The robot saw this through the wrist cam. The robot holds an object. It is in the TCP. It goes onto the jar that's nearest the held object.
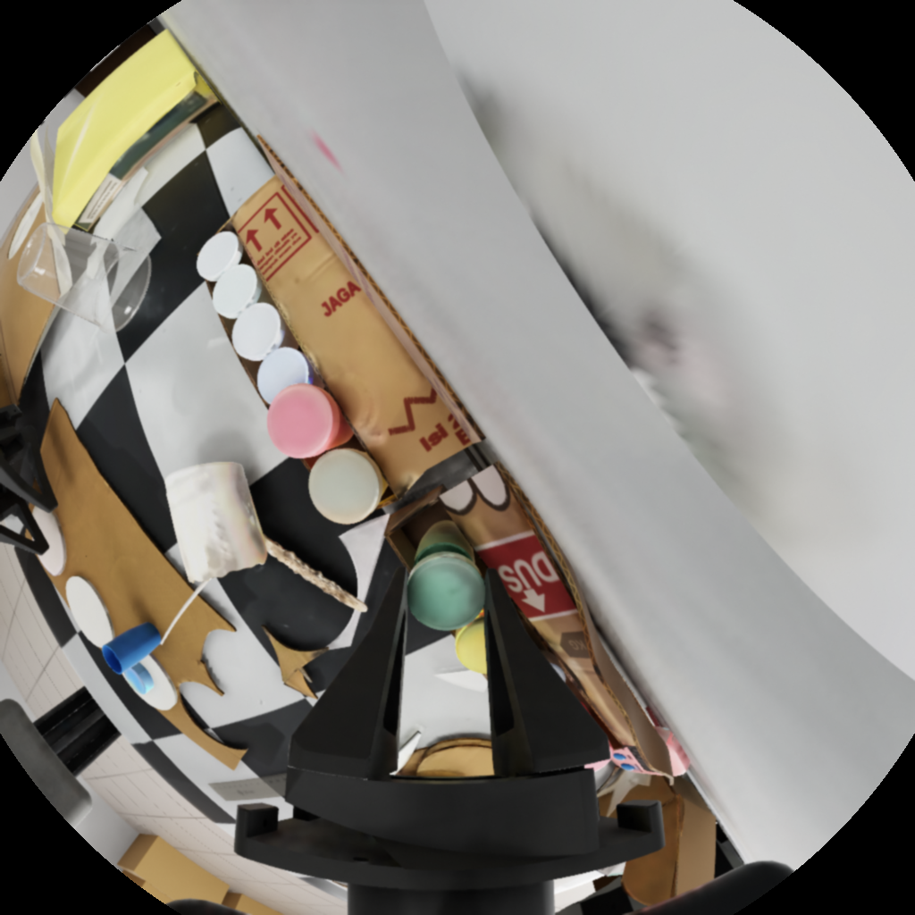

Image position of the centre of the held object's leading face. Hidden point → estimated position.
(445, 588)

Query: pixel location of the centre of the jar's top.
(444, 571)

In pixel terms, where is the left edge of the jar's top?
(413, 568)

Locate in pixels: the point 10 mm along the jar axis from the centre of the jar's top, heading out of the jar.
(443, 580)

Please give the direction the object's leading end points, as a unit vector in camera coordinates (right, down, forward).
[-0.06, 0.02, 1.00]

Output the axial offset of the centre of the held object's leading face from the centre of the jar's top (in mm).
4.6 mm

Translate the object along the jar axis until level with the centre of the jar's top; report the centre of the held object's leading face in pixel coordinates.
(445, 583)

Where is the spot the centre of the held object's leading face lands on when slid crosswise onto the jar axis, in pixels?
(443, 575)

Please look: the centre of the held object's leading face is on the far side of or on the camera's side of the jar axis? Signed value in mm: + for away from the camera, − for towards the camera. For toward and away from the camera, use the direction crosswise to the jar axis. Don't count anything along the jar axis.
5.4

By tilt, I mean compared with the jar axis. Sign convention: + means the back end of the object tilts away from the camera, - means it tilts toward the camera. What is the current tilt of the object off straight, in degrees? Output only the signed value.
-5

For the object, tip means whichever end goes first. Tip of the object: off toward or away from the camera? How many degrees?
Away, 5°

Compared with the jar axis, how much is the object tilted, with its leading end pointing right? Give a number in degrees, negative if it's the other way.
-2
